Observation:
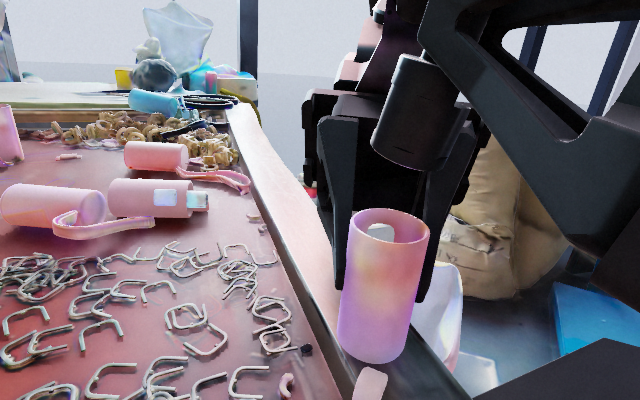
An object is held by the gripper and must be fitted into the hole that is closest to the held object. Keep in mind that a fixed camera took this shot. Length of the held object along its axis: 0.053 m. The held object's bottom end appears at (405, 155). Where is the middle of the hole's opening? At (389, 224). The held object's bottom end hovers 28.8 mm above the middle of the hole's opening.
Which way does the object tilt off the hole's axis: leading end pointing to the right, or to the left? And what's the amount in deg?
12° left
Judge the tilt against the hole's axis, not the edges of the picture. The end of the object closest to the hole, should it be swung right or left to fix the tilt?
It should be swung right.
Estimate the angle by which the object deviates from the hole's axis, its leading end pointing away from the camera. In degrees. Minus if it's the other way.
+2
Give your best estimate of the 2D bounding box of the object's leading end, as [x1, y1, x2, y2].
[369, 139, 442, 173]
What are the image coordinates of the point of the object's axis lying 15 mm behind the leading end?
(422, 115)
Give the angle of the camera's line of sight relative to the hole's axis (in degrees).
64
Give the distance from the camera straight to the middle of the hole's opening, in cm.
14.2 cm
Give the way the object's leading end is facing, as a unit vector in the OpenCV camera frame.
[-0.26, 0.85, 0.46]
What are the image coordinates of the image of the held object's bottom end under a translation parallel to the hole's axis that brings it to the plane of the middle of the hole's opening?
(392, 226)
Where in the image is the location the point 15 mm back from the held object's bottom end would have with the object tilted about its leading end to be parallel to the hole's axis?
(413, 112)
